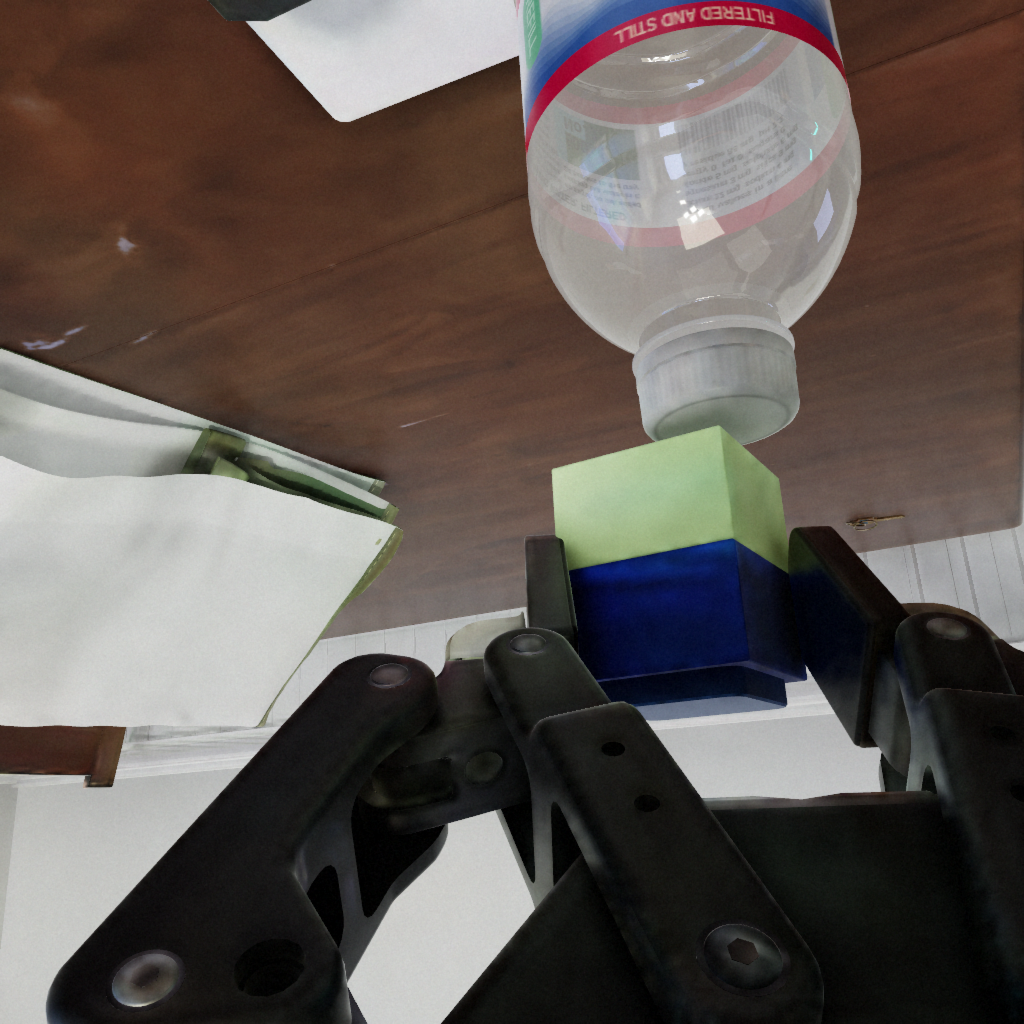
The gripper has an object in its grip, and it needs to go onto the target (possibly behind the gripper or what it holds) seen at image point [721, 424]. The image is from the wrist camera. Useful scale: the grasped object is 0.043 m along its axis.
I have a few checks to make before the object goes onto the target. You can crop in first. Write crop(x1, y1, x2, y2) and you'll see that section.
crop(390, 320, 840, 770)
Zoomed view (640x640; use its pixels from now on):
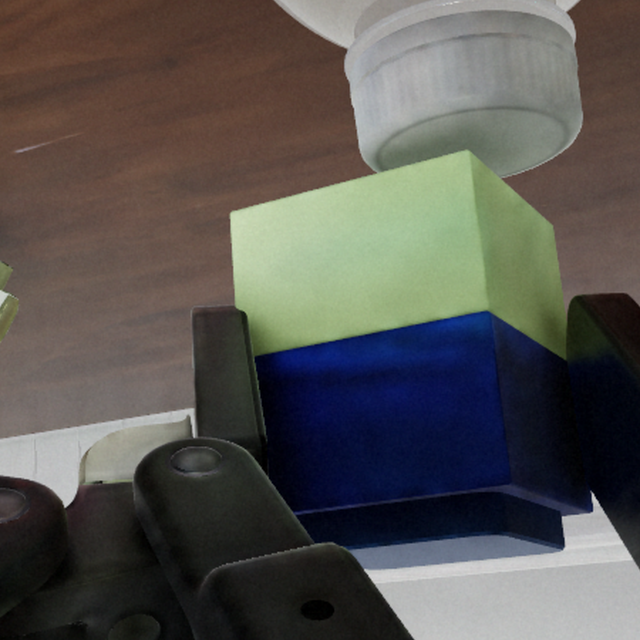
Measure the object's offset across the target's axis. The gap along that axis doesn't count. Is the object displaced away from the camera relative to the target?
Yes
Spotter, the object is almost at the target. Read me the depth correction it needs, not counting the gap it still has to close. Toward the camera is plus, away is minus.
+5.2 mm
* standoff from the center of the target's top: 6.0 mm
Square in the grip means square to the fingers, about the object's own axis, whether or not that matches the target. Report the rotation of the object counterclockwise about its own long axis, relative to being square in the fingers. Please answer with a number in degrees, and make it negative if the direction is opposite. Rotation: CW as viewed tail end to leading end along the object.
+32
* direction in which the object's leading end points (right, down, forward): [-0.04, -0.95, 0.32]
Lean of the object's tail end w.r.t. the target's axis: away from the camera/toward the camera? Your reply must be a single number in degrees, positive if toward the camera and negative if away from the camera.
0
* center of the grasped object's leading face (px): [395, 217]
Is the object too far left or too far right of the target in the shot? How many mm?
Left, 10.5 mm
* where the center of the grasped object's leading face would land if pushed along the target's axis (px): [390, 174]
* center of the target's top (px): [471, 148]
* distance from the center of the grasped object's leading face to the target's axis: 11.7 mm
